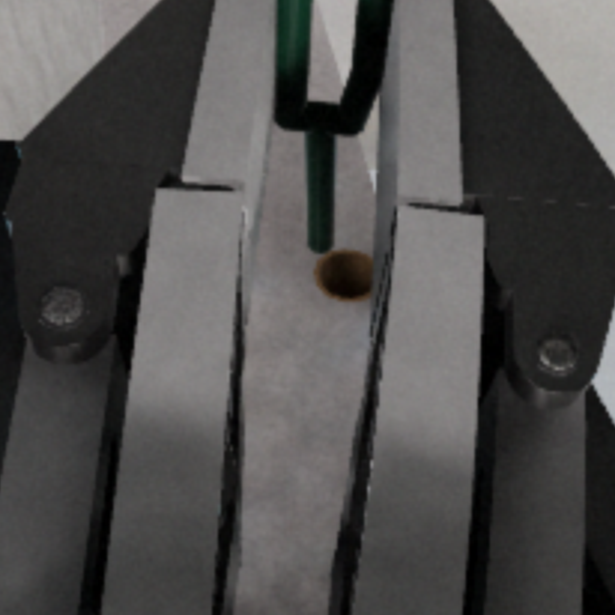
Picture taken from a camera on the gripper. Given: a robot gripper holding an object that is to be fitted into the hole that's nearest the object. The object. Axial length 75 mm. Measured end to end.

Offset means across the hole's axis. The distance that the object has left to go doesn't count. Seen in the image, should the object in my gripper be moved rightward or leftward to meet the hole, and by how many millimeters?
Rightward, 5.1 mm
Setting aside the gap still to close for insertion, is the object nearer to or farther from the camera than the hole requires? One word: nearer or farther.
farther
